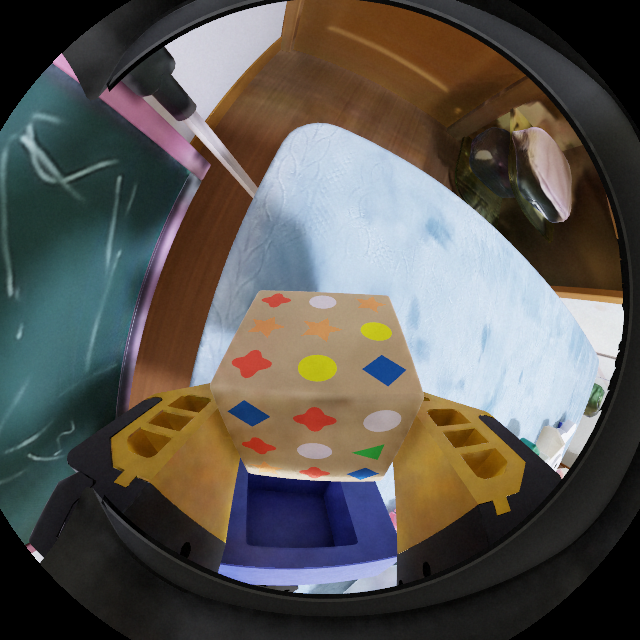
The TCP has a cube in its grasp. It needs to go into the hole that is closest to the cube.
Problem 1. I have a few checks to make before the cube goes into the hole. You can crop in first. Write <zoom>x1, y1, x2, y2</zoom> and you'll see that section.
<zoom>140, 270, 490, 620</zoom>
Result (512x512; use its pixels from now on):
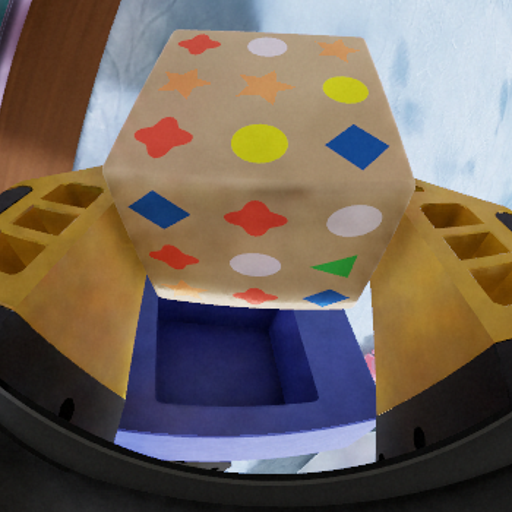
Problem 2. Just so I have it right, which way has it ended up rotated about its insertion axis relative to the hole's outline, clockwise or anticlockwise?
Clockwise
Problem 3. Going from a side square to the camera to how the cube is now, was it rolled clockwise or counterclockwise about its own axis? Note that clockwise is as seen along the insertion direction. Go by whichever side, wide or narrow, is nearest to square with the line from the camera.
Clockwise
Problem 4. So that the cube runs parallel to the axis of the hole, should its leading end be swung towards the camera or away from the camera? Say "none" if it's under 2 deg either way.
Towards
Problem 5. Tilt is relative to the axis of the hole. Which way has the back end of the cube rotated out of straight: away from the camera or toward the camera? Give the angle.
Toward the camera, 20°
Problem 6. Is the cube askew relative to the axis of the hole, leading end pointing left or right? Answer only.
Right
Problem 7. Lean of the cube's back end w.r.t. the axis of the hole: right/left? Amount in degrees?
10 deg left
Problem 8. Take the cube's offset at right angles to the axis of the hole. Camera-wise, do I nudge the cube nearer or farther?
nearer
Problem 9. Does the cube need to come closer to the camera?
Yes.
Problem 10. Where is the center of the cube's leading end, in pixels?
(260, 229)
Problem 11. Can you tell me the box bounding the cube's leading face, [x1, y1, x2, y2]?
[157, 162, 354, 310]
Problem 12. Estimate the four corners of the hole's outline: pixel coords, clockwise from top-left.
(159, 279), (287, 290), (320, 401), (155, 402)
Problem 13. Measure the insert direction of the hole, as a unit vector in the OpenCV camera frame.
[-0.27, 0.92, 0.27]
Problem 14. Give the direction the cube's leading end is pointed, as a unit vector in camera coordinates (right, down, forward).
[-0.02, 0.84, 0.54]
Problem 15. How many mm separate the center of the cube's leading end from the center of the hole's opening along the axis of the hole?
56.8 mm
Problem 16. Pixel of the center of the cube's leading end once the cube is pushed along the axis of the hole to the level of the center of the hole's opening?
(222, 325)
